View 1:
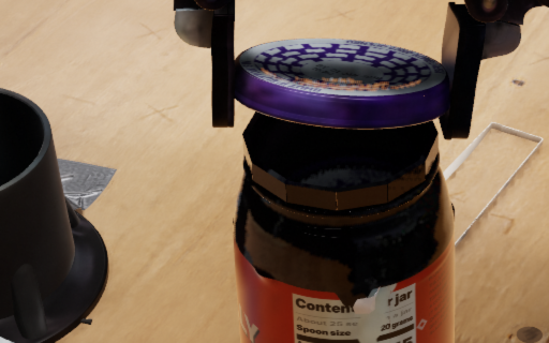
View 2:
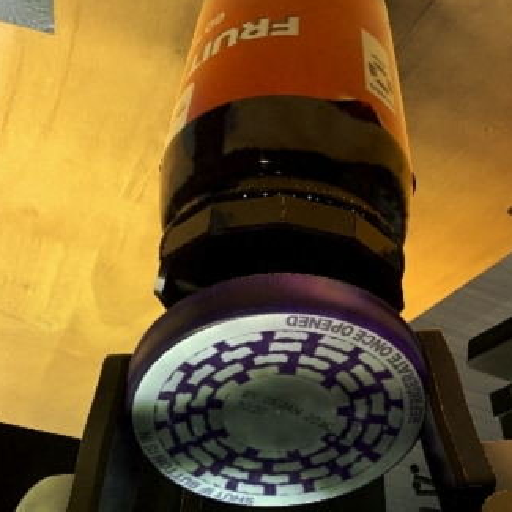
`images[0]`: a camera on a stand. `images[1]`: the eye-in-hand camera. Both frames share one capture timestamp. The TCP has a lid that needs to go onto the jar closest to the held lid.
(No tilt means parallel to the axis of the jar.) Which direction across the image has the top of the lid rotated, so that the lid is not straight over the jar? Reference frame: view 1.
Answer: Right
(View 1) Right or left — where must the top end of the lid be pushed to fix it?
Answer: It must be pushed to the left.
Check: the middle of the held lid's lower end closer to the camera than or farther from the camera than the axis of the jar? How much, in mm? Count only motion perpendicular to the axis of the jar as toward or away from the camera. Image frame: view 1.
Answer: Closer, 6.6 mm
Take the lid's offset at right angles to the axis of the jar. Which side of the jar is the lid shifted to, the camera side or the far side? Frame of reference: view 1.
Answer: The camera side, 6.6 mm.
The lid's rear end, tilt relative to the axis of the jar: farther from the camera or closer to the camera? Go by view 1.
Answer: Farther
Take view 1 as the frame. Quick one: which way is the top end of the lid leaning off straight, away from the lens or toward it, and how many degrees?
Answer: Away from the lens, 17.6°
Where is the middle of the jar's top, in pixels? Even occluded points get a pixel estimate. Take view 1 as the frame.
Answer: (340, 133)
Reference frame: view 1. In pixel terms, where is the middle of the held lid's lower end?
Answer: (340, 95)
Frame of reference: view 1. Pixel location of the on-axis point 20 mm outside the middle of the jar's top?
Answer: (338, 79)
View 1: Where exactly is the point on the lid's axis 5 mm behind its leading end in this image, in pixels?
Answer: (341, 79)
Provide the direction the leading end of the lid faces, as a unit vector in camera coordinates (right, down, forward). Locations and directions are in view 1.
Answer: [-0.06, 0.94, 0.33]
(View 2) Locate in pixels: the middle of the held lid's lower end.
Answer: (277, 387)
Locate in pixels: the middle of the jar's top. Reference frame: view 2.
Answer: (278, 300)
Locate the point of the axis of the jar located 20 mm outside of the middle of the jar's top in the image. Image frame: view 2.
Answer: (274, 381)
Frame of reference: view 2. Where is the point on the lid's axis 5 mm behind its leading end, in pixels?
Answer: (278, 405)
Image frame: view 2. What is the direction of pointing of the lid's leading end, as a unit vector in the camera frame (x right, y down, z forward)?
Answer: [-0.03, -0.51, 0.86]
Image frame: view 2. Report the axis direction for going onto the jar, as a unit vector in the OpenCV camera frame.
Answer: [0.06, -0.75, 0.66]
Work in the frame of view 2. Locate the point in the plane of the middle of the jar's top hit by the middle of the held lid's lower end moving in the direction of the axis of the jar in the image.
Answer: (281, 314)
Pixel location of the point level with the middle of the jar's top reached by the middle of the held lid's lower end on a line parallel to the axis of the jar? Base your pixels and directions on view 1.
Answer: (342, 145)
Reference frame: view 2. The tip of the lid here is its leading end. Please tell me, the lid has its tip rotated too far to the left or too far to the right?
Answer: Too far to the left.
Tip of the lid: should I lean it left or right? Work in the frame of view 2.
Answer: Right.
